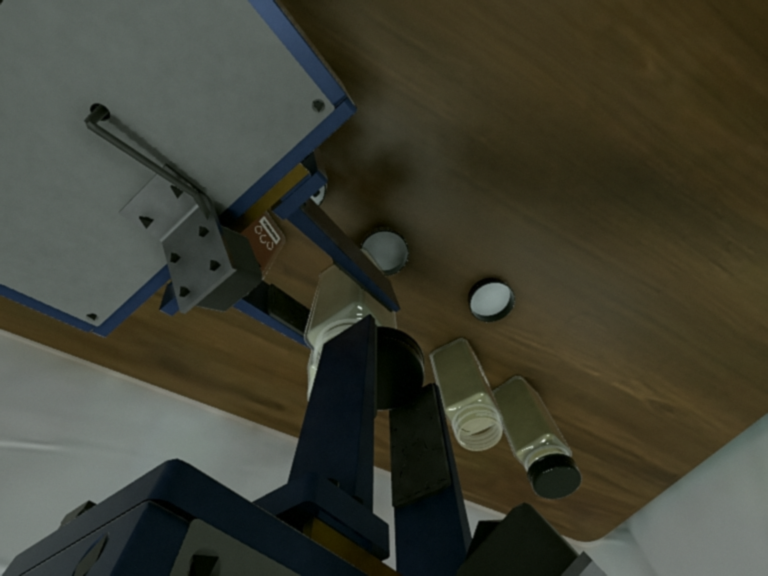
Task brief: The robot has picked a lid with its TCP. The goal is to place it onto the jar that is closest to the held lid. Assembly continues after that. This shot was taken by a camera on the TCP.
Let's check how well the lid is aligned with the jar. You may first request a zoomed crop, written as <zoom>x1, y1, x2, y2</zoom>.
<zoom>240, 210, 500, 470</zoom>
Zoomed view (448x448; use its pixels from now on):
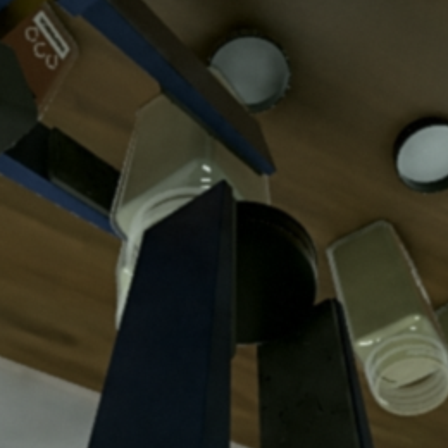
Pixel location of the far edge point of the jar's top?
(190, 318)
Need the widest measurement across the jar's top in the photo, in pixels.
126 px
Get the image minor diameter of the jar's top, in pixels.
102 px
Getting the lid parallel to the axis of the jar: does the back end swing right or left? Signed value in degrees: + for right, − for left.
+3
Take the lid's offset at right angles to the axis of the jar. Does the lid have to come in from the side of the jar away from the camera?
No
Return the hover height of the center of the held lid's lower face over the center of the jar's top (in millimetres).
5 mm
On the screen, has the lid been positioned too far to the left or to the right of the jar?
It has been positioned too far to the right.
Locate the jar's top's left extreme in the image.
(126, 268)
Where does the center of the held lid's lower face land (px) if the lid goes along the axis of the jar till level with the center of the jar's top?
(241, 249)
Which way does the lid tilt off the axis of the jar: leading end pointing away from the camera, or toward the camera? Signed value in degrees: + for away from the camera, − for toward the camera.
-5
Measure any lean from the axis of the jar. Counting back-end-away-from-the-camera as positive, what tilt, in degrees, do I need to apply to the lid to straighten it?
-5 degrees
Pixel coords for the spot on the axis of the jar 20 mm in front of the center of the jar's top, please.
(186, 316)
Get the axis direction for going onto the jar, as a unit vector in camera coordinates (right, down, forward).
[-0.03, -0.43, 0.90]
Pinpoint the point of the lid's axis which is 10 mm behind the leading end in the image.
(240, 286)
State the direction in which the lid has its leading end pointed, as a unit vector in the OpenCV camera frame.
[0.02, -0.51, 0.86]
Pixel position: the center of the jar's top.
(190, 268)
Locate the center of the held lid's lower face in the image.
(241, 260)
